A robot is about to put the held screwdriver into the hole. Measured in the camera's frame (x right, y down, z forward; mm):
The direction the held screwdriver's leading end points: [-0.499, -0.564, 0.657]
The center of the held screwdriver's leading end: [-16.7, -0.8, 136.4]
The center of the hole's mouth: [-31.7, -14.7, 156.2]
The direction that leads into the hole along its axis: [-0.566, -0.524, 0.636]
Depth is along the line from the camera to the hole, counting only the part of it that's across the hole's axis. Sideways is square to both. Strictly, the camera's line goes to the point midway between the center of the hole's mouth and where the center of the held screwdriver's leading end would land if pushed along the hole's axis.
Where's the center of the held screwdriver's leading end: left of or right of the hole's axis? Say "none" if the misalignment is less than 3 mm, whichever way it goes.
none
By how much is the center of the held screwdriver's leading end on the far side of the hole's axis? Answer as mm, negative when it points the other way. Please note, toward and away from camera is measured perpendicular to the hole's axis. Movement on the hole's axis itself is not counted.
-2.2
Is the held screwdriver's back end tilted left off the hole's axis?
yes
